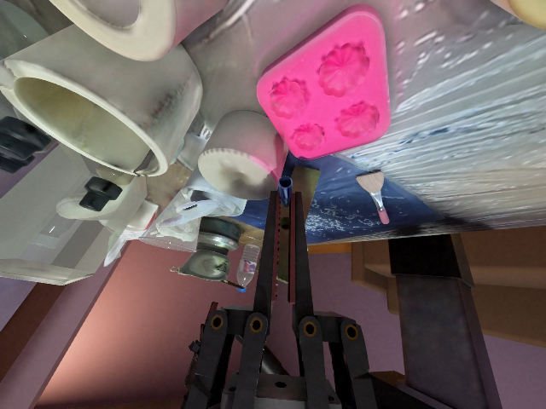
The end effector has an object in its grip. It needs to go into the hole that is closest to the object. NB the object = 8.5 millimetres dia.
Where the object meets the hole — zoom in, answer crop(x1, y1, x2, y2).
crop(230, 150, 330, 250)
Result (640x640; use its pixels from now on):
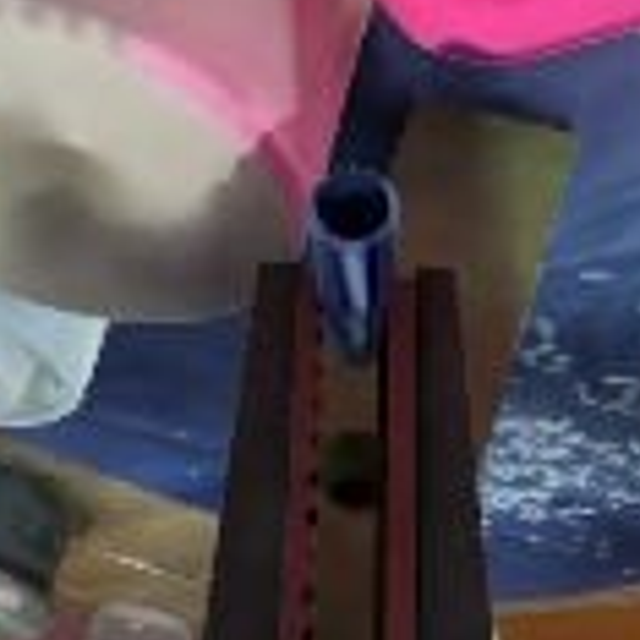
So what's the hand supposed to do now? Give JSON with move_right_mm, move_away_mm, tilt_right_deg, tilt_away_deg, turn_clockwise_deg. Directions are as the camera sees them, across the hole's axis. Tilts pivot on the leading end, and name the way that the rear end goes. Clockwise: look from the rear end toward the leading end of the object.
{"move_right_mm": 0.5, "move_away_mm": -4.4, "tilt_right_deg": 1, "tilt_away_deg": 8, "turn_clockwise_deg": 0}
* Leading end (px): [358, 347]
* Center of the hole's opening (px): [358, 469]
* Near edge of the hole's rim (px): [356, 511]
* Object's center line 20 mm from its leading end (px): [356, 287]
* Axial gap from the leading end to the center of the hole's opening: 32 mm
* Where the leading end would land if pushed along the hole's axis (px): [355, 442]
